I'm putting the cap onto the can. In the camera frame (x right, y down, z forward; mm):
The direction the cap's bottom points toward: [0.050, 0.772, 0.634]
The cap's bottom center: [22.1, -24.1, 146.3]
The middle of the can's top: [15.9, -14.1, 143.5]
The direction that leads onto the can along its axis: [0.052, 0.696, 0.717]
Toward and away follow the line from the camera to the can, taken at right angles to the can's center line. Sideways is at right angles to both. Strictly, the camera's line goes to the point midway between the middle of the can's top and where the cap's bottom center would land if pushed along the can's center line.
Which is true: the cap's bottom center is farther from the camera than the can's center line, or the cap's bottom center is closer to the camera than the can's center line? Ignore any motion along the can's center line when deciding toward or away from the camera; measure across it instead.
Farther

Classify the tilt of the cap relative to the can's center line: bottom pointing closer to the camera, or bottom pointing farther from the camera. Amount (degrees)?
6.4° closer

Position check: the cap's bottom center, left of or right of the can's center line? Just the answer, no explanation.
Right

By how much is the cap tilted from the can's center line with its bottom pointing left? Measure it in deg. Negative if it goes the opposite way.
-0.7
